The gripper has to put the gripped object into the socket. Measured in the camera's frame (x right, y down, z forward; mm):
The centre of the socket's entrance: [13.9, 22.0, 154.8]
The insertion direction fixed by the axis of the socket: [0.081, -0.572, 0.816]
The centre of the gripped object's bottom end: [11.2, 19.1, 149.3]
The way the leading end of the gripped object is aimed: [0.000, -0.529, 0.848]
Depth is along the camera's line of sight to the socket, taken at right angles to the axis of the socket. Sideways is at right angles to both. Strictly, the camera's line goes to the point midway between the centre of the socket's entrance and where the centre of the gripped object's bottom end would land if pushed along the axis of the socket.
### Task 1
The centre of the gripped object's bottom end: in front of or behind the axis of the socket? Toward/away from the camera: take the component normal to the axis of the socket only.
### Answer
in front
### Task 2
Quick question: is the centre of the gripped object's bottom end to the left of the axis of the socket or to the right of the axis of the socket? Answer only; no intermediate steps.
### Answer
left
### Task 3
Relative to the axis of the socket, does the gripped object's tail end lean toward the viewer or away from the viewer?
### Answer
toward
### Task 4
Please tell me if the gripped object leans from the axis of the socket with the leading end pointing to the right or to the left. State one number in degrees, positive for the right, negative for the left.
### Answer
-5
